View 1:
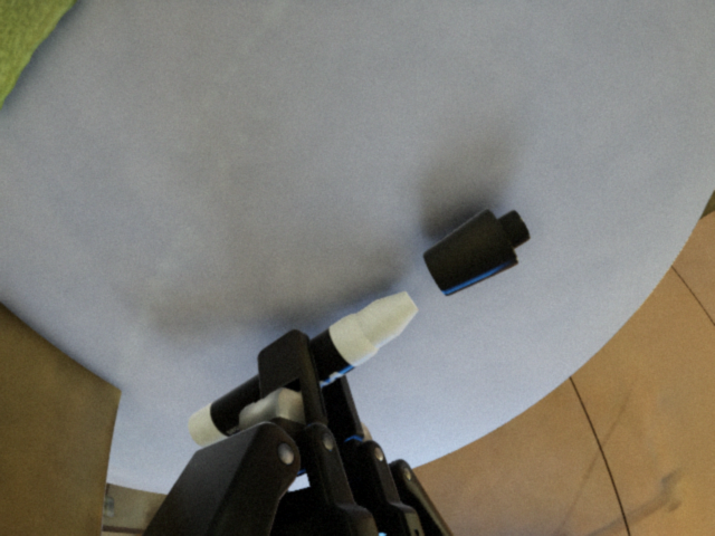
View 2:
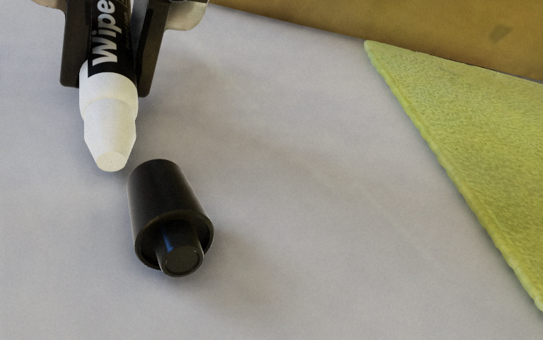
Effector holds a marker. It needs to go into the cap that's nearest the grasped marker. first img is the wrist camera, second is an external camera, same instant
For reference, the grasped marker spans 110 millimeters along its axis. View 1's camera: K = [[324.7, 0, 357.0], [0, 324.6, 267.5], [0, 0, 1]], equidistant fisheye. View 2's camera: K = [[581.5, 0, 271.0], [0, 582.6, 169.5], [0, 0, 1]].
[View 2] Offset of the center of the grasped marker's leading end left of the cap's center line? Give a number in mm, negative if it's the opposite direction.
9.7
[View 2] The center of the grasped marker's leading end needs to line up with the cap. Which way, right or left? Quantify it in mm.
Right, 9.7 mm
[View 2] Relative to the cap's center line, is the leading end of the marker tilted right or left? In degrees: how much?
Left, 9 degrees
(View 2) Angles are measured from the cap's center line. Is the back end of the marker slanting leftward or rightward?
It slants rightward.
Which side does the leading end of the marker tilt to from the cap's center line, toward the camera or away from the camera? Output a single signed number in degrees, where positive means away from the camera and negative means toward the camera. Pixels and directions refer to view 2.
10
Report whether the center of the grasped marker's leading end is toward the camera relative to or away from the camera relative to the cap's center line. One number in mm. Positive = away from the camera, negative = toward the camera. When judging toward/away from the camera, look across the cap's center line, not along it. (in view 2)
-0.8
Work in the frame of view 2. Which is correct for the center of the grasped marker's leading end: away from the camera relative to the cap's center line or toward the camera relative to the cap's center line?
Toward
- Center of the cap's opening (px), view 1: x=436, y=274
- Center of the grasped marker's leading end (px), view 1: x=411, y=300
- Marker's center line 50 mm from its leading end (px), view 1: x=298, y=374
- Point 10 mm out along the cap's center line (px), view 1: x=408, y=289
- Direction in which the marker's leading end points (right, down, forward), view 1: [0.81, -0.57, -0.13]
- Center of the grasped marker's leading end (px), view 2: x=111, y=161
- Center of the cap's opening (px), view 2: x=155, y=182
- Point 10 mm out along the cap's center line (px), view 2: x=148, y=161
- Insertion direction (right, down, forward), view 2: [0.35, 0.58, -0.74]
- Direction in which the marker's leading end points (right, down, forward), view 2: [0.20, 0.73, -0.65]
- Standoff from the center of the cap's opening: 13.2 mm
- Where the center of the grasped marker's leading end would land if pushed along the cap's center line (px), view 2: x=118, y=190
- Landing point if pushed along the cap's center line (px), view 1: x=445, y=282
